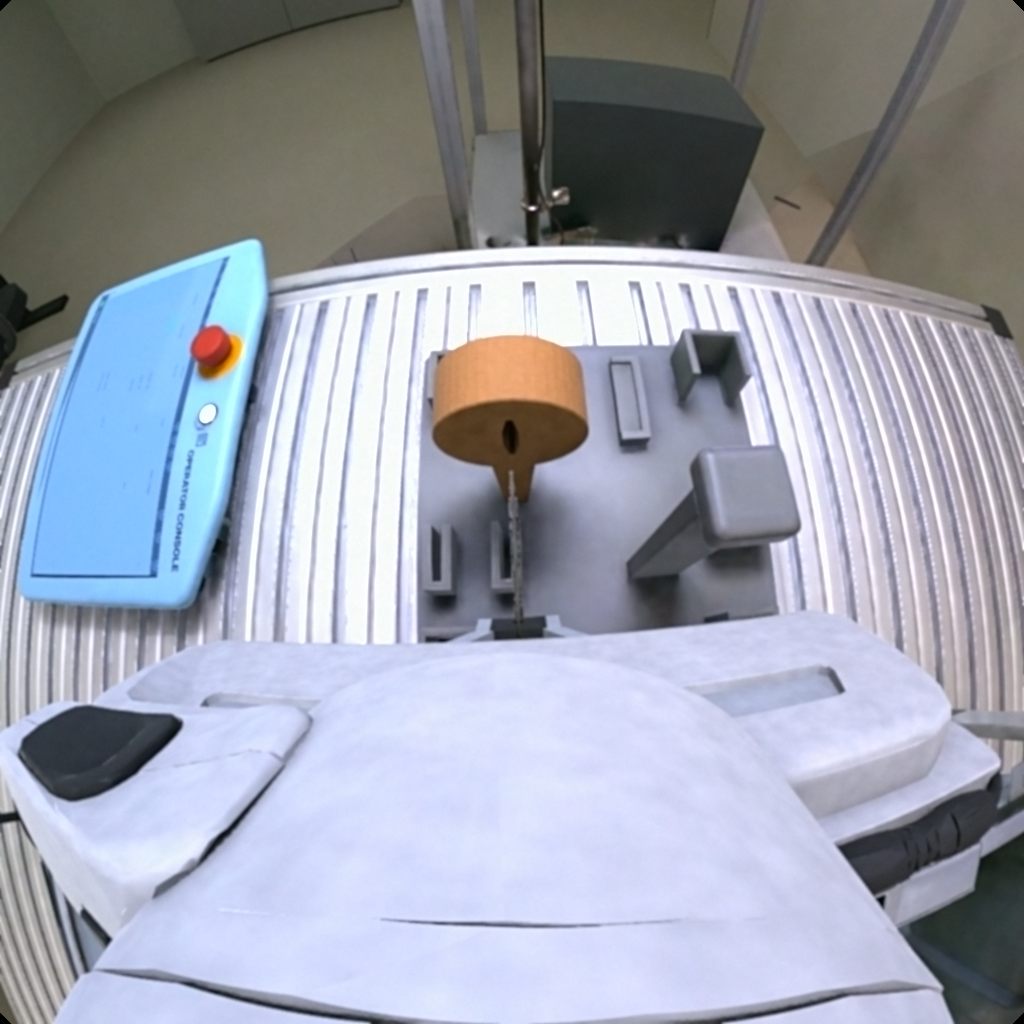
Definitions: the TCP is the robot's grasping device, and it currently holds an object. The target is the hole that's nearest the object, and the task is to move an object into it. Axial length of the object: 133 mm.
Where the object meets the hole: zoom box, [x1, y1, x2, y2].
[350, 380, 680, 710]
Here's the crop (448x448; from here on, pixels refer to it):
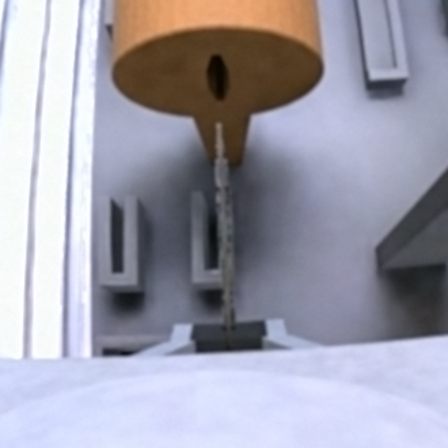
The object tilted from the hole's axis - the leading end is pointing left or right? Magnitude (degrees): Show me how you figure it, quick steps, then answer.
Leading end at (220, 140)
50 mm back along its center line: (229, 301)
If it were straight, that would be at (226, 301)
The difference has a component of 3.5 px right
At about 3.41 px/mm, that's 3.5 / 3.41 = 1.0 mm
Its back end leans asin(1.0 / 50) = 1° that way, so its leading end points left
Final answer: 1 degree left
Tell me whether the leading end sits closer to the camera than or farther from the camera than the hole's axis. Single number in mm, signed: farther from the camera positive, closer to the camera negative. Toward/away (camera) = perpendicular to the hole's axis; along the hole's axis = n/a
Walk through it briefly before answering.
Leading end at (220, 140), hole at (218, 79)
Gap along the axis ≈ 14.1 mm
Pushed straight in, it lands at (219, 99)
Its miss has a component of 19.9 px farther from the camera
Scale that way ≈ 1.33 px/mm
Offset = 19.9 / 1.33 = 15.0 mm
Final answer: 15.0
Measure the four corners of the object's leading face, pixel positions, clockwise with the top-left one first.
(216, 123), (220, 123), (224, 155), (220, 156)
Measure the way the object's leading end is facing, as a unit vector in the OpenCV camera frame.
[-0.05, -0.96, 0.29]
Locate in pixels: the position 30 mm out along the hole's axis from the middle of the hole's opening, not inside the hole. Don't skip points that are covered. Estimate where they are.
(221, 175)
